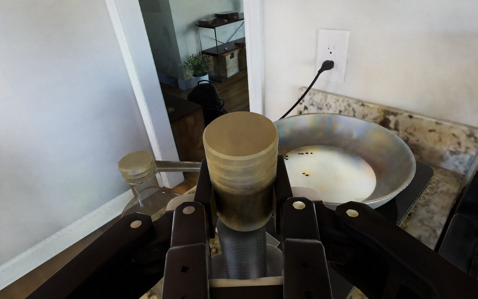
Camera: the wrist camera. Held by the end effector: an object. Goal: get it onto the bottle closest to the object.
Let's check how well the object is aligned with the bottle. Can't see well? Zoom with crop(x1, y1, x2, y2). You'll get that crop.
crop(150, 80, 350, 280)
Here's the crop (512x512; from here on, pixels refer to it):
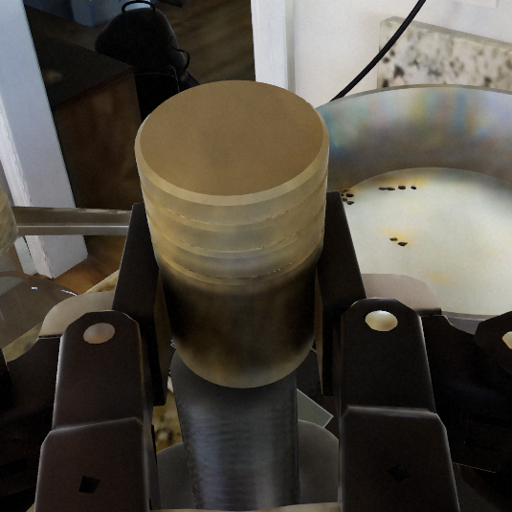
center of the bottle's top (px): (232, 364)
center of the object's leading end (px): (243, 323)
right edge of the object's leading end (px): (315, 317)
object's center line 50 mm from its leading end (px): (231, 137)
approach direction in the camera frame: [0.08, 0.82, 0.57]
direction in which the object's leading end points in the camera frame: [0.05, 0.74, 0.67]
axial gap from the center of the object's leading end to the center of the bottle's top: 18.0 mm
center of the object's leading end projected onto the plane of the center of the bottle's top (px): (248, 380)

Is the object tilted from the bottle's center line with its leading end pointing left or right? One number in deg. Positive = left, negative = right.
1

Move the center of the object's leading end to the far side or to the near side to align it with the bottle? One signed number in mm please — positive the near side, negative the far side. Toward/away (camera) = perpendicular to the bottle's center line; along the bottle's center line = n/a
-5.0

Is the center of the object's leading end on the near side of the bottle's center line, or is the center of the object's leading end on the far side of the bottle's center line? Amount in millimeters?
near side, 5.0 mm

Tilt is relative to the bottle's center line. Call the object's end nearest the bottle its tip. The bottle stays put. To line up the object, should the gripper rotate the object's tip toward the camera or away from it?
Rotate the tip 8° toward the camera.

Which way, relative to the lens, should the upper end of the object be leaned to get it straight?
Away from the lens
